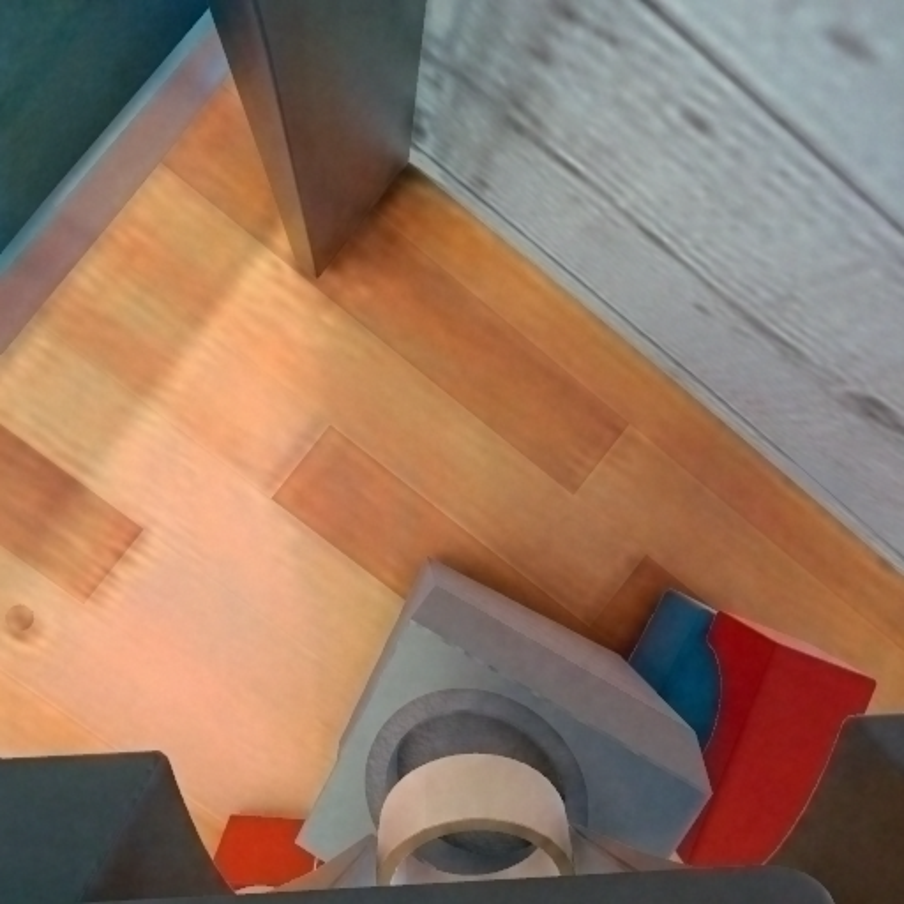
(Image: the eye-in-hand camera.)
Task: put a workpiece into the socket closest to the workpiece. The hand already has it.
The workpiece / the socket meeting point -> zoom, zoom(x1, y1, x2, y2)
zoom(270, 514, 660, 904)
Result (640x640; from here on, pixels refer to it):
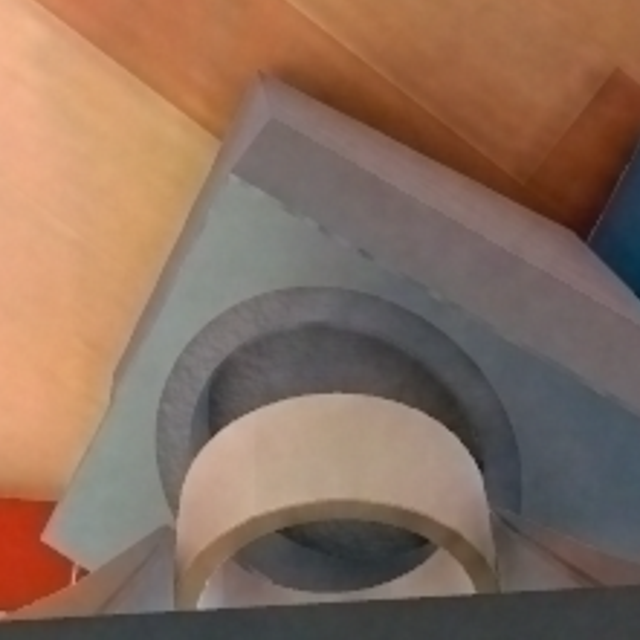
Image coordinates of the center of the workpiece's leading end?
[332, 506]
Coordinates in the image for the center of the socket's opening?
[332, 464]
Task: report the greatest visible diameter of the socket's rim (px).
307 px
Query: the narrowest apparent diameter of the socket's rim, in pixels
266 px
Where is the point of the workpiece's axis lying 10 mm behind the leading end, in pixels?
[336, 578]
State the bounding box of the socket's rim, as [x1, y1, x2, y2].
[189, 321, 483, 603]
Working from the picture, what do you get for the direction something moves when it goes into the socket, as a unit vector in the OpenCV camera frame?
[0.21, -0.11, 0.97]
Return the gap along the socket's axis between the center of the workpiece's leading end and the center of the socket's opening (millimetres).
9.5 mm
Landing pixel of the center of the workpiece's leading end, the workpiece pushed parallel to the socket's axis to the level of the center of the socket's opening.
[344, 461]
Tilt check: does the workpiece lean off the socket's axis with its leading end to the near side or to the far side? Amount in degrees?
near side, 13°
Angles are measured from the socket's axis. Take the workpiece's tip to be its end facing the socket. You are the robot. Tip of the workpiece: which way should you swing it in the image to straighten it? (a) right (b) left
a
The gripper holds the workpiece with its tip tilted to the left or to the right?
The tip is tilted to the left.
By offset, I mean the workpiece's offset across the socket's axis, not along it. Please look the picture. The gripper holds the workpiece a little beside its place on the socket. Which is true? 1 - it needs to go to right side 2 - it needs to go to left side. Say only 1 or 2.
2
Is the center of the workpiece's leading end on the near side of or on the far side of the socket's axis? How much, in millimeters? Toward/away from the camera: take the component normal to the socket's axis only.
near side, 1.1 mm
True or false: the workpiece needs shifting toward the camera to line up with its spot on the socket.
False
